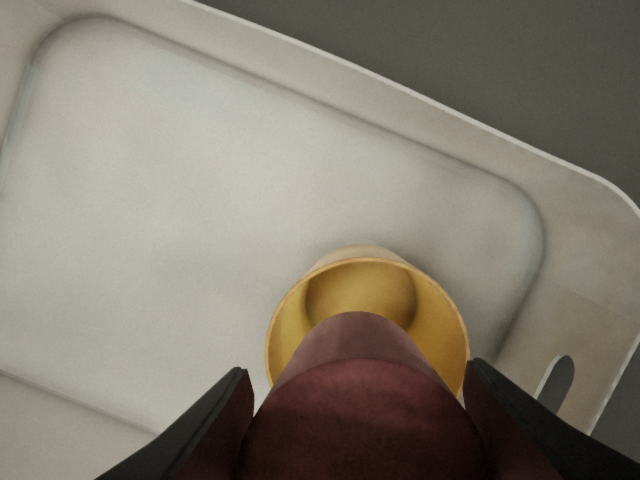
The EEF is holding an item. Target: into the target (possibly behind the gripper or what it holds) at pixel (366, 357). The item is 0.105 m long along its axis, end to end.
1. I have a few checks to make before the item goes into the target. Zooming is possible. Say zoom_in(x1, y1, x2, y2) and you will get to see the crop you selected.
zoom_in(180, 120, 540, 480)
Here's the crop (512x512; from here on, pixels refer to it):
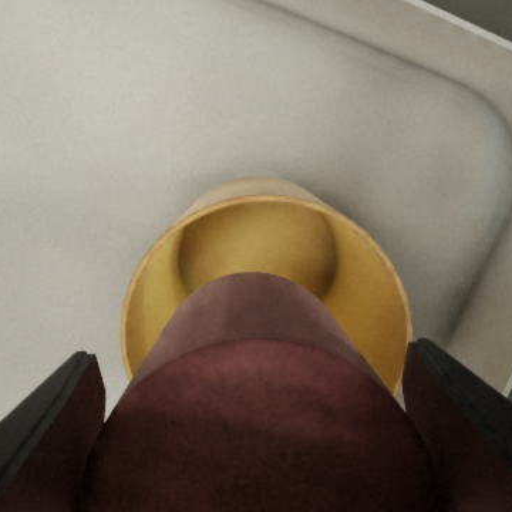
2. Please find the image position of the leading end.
(251, 366)
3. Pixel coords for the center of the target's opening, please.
(265, 338)
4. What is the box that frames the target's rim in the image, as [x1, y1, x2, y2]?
[125, 202, 404, 466]
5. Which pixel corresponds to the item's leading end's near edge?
(244, 271)
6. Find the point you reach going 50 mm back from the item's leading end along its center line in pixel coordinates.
(254, 417)
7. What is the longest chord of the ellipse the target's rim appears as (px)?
280 px
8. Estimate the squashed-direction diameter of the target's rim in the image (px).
264 px
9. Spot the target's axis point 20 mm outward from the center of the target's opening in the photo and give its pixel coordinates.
(268, 368)
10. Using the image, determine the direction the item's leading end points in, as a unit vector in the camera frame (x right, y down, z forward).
[0.05, 0.03, 1.00]
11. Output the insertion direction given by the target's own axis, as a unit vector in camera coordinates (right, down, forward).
[0.03, -0.19, 0.98]
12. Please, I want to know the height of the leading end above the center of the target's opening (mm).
27 mm
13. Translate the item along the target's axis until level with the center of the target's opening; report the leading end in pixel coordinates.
(249, 325)
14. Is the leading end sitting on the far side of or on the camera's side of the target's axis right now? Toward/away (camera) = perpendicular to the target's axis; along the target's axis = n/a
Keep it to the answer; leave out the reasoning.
Camera's side
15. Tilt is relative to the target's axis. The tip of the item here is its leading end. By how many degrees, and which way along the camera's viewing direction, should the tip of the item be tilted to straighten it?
13° toward the camera
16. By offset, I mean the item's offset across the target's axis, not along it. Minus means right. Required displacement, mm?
-4 mm
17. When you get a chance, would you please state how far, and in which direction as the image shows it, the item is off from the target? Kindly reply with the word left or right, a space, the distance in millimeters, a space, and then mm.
left 4 mm
